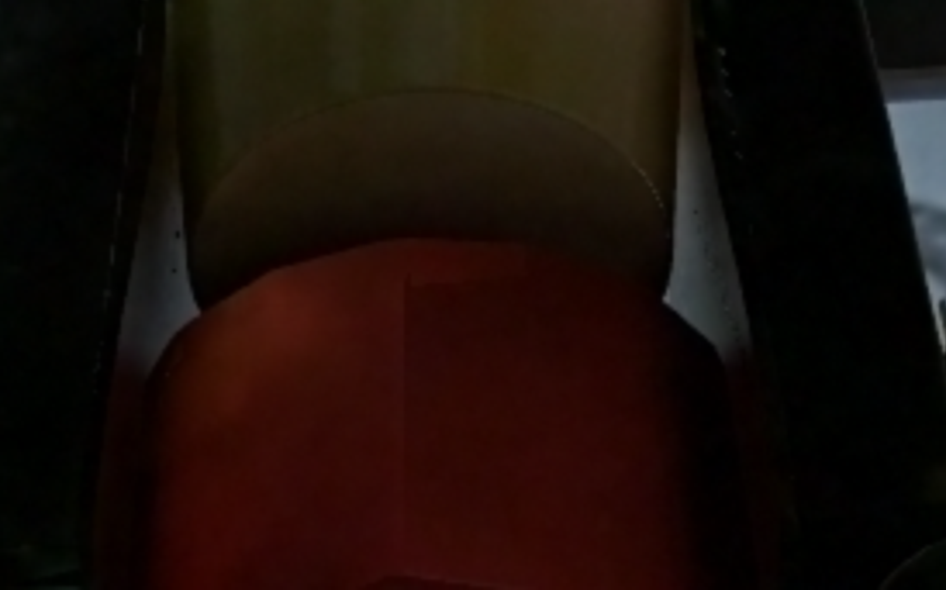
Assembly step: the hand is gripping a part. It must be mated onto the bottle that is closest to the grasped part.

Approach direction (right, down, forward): [-0.05, -0.62, 0.78]
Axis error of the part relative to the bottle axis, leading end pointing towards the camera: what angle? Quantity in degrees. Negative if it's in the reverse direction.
0
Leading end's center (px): (438, 453)
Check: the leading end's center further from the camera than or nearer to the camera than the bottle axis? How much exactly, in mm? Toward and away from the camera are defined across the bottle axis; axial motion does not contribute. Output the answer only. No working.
Further, 7 mm
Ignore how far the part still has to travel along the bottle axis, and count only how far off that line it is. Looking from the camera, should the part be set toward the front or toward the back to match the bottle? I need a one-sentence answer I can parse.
It should be set toward the front.
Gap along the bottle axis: 3 mm
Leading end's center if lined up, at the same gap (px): (432, 319)
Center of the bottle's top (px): (431, 267)
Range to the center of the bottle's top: 9.8 cm
